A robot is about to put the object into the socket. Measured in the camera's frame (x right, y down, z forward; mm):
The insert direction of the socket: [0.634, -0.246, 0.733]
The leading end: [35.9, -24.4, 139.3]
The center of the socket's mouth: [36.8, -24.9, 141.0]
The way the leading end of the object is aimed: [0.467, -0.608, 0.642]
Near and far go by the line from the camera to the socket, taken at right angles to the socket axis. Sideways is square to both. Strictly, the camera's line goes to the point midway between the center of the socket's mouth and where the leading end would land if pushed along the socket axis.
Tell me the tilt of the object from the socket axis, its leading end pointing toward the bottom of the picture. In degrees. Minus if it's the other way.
-24

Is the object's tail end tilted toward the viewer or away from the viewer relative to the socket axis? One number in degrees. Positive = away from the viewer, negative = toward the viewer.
-1

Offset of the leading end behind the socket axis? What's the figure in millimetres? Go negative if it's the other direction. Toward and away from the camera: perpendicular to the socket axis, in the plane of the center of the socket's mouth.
-0.4
